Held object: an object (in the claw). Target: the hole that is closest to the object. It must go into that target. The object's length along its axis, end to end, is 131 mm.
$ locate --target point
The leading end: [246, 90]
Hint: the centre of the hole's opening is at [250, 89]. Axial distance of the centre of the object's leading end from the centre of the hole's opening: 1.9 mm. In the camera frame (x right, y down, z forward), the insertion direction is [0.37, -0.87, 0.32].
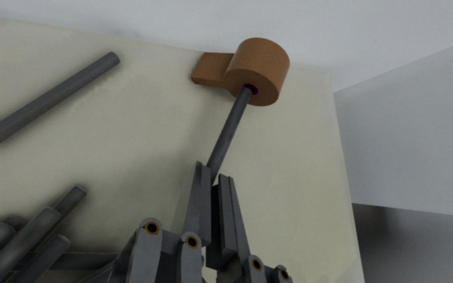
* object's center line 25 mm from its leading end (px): [235, 114]
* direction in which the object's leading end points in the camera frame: [0.38, -0.88, 0.28]
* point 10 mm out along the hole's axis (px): [246, 98]
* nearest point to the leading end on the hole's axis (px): [249, 91]
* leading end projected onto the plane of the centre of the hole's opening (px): [247, 88]
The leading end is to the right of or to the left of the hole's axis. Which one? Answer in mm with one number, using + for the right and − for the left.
-2.7
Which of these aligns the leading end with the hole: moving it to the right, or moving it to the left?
right
